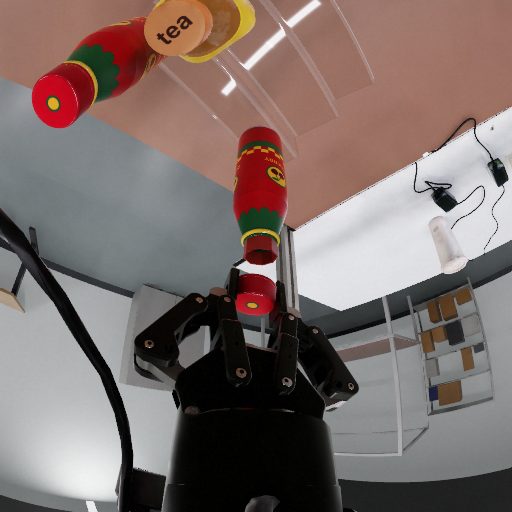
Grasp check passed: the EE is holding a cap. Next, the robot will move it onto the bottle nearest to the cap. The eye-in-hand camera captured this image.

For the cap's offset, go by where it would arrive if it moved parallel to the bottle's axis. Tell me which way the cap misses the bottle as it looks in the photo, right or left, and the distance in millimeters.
Left, 4.7 millimeters

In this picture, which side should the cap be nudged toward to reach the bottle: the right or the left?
It should be nudged toward the right.

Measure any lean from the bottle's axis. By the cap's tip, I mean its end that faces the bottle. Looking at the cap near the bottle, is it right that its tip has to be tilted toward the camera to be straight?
Yes

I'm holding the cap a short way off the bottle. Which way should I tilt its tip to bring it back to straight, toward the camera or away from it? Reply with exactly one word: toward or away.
toward

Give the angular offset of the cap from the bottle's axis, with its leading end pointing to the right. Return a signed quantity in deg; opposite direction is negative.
5.8

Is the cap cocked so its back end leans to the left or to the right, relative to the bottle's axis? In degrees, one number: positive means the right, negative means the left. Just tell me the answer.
-5.8
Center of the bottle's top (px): [260, 257]
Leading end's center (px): [254, 285]
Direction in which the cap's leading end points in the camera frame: [0.11, -0.74, 0.66]
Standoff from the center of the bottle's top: 27.9 mm
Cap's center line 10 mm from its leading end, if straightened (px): [254, 297]
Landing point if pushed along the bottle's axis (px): [255, 257]
